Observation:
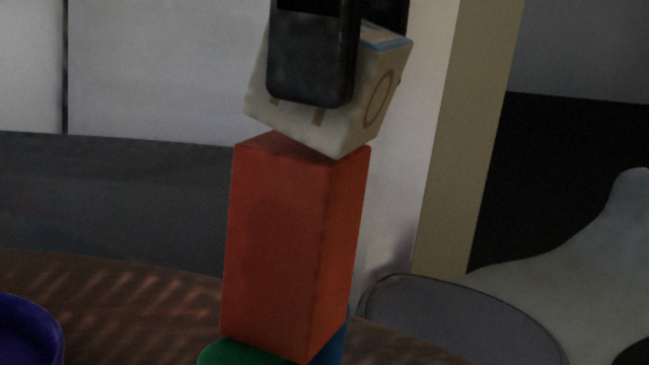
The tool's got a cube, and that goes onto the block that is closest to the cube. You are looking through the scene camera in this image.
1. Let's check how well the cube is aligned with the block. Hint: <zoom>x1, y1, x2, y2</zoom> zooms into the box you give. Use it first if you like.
<zoom>140, 50, 430, 340</zoom>
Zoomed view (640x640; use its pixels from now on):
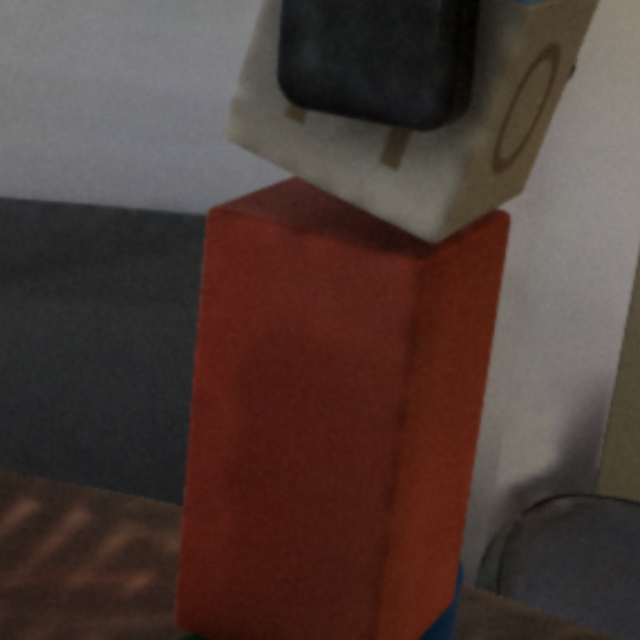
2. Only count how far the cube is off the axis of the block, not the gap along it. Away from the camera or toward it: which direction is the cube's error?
Away from the camera.
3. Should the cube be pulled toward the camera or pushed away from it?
pulled
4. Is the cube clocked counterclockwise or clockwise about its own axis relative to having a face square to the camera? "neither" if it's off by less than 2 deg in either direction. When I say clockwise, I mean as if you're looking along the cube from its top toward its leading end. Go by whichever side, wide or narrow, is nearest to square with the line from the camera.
Clockwise
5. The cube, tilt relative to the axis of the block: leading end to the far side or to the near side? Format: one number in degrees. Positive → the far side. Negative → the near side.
5
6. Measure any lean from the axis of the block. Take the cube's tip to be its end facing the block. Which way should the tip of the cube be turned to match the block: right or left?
Right
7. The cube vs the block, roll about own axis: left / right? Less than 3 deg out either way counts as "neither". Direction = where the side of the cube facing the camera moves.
neither
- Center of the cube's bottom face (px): (377, 169)
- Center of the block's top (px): (365, 208)
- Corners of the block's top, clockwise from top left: (201, 205), (317, 163), (516, 210), (423, 263)
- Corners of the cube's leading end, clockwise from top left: (215, 138), (328, 102), (522, 197), (435, 249)
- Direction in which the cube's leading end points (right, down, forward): [-0.32, 0.86, 0.40]
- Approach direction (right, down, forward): [-0.12, 0.94, 0.33]
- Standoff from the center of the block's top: 5 mm
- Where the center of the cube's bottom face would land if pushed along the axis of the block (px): (372, 205)
